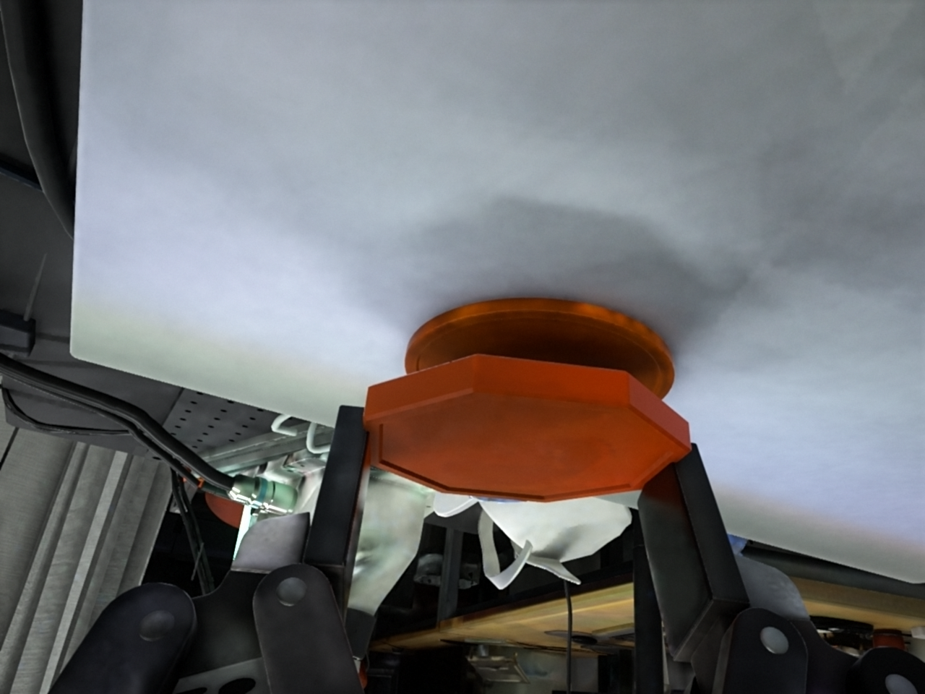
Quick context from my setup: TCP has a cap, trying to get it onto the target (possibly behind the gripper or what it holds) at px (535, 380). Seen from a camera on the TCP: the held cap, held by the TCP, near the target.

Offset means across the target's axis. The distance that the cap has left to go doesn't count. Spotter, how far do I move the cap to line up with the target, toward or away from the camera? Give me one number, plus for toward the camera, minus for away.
-17 mm
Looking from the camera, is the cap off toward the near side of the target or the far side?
Near side
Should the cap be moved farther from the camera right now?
Yes
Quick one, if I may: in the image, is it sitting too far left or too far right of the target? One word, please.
left
